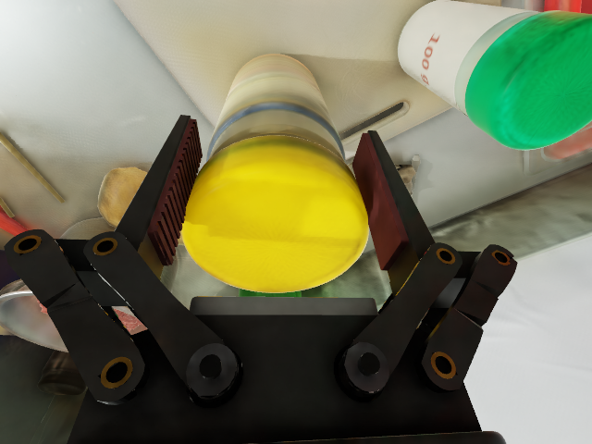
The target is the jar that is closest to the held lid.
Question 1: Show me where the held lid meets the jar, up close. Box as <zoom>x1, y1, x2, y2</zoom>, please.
<zoom>130, 90, 400, 360</zoom>
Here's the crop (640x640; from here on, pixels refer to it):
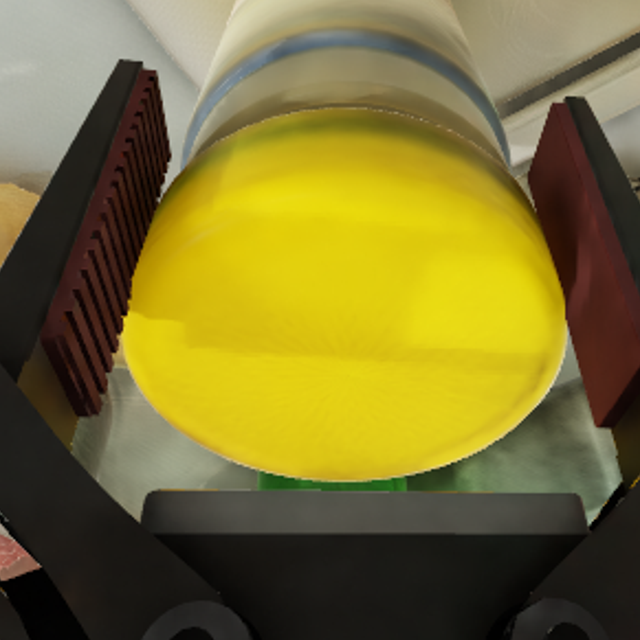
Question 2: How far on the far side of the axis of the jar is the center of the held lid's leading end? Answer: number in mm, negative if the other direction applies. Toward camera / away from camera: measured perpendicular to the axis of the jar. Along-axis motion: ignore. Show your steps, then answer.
Leading end at [349, 285], jar at [350, 258]
Gap along the axis ≈ 9.0 mm
Pushed straight on, it lands at [349, 262]
Its miss has a component of 3.9 px farther from the camera
Scale that way ≈ 3.25 px/mm
Offset = 3.9 / 3.25 = 1.2 mm
Answer: 1.2
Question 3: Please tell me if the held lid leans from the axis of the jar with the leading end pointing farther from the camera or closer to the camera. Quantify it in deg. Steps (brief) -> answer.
If it were straight, the held lid would be seen about 39° from end-on
It's seen about 43° from end-on
Its tail end leans 43 - 39 = 4° farther from the camera, so its leading end points closer to the camera
Answer: 4 degrees closer
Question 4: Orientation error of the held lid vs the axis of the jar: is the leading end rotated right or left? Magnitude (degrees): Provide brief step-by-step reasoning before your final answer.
Leading end at [349, 285]
20 mm back along its center line: [349, 348]
If it were straight, that would be at [350, 343]
The difference has a component of 1.3 px left
At about 4.66 px/mm, that's 1.3 / 4.66 = 0.3 mm
Its tail end leans asin(0.3 / 20) = 1° that way, so its leading end points right
Answer: 1 degree right
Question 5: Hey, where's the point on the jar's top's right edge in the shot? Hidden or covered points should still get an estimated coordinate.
[524, 255]
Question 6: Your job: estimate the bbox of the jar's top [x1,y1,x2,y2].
[169, 89, 526, 378]
